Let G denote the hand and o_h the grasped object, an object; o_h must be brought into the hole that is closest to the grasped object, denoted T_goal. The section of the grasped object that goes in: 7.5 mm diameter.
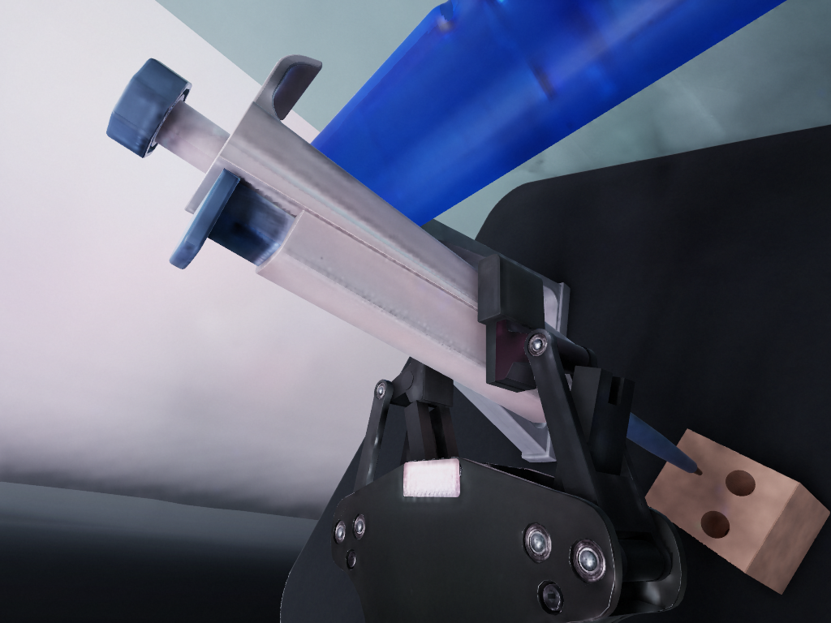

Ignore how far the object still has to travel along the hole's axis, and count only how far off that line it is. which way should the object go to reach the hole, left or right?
right
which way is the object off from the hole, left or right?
left
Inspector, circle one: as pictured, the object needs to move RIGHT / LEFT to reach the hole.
Right
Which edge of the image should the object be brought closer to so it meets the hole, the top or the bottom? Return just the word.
top
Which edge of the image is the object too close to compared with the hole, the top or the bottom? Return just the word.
bottom
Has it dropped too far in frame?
Yes
